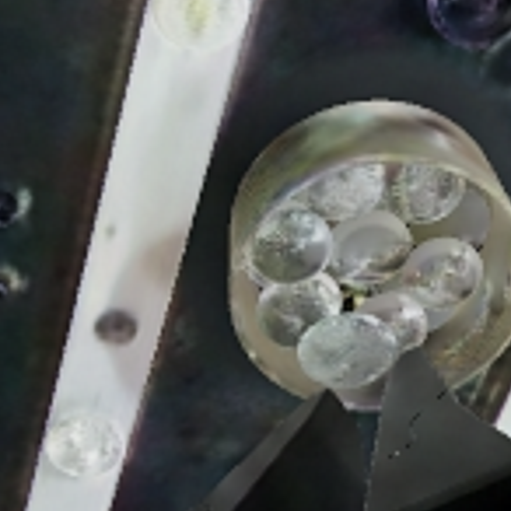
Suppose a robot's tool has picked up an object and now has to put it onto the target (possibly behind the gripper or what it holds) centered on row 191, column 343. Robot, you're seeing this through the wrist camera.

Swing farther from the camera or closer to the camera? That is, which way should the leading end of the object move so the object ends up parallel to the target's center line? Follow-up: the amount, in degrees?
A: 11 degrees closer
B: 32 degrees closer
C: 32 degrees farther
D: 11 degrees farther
D
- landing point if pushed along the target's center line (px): (324, 235)
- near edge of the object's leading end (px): (338, 312)
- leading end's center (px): (346, 346)
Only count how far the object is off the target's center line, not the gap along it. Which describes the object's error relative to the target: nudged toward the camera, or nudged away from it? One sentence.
It's nudged away from the camera.
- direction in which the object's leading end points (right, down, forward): [-0.13, -0.72, 0.68]
